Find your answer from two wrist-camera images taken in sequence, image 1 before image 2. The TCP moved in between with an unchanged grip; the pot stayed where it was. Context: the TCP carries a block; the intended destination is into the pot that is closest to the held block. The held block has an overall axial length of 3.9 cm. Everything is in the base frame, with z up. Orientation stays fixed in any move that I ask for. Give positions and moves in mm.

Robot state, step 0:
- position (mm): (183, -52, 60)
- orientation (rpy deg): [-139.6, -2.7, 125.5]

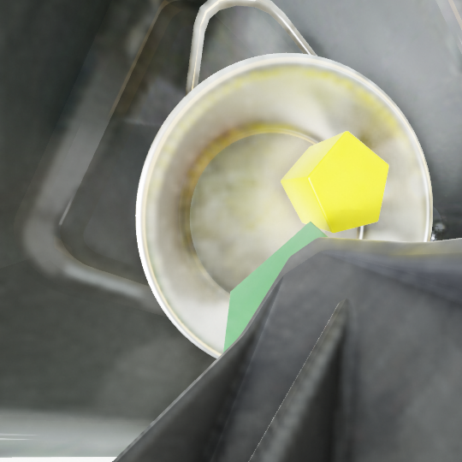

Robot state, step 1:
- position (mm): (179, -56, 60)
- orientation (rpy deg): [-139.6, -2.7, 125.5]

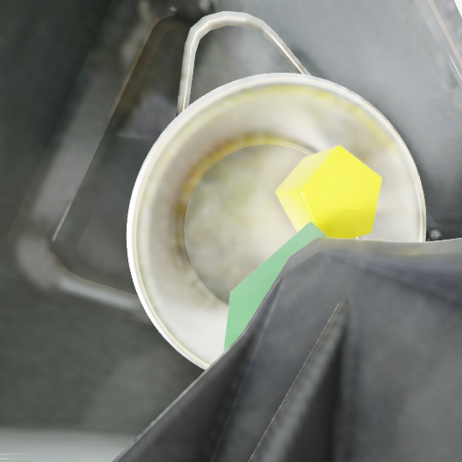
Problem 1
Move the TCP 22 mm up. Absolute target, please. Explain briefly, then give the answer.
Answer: Now at (179, -56, 60)
Move by (0, 0, 22)
x: 179 + 0 = 179
y: -56 + 0 = -56
z: 60 + 22 = 82
Answer: (179, -56, 82)
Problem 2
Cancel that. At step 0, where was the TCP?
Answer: (183, -52, 60)
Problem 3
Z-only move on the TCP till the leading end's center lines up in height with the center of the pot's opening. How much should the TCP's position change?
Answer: (0, 0, -4)
